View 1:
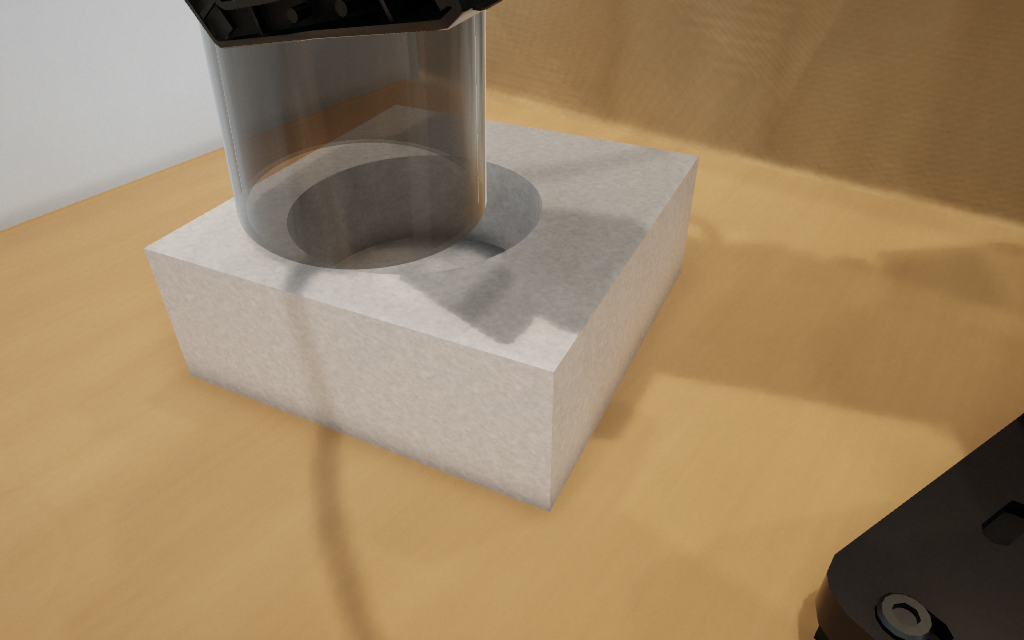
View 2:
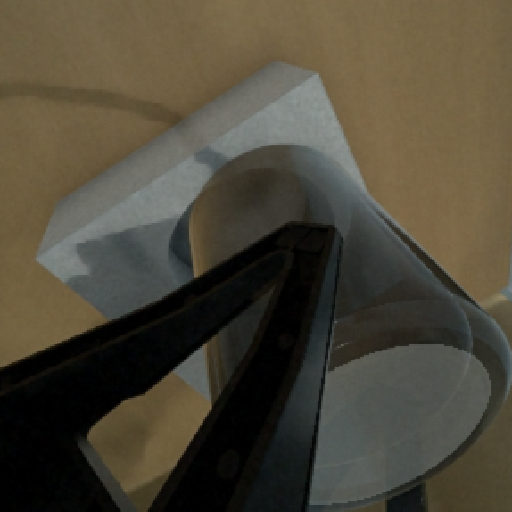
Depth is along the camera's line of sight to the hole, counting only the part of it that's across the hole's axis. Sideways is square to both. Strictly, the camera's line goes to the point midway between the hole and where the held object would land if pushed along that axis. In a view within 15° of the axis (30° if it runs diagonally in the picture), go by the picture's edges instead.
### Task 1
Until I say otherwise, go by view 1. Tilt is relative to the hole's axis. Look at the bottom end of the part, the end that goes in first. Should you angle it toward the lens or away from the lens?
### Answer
toward
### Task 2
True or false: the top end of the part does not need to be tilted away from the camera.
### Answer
False
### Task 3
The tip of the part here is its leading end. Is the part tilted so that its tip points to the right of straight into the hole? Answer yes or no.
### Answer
no
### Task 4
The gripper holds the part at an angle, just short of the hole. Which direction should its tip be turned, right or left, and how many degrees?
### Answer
Right, 3 degrees
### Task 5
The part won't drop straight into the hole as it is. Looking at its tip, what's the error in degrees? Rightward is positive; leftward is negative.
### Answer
-3°
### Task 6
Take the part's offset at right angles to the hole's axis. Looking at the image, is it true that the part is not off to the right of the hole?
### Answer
Yes
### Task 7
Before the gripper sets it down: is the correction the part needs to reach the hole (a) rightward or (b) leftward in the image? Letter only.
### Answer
a
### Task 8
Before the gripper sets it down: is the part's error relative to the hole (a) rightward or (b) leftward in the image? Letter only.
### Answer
b
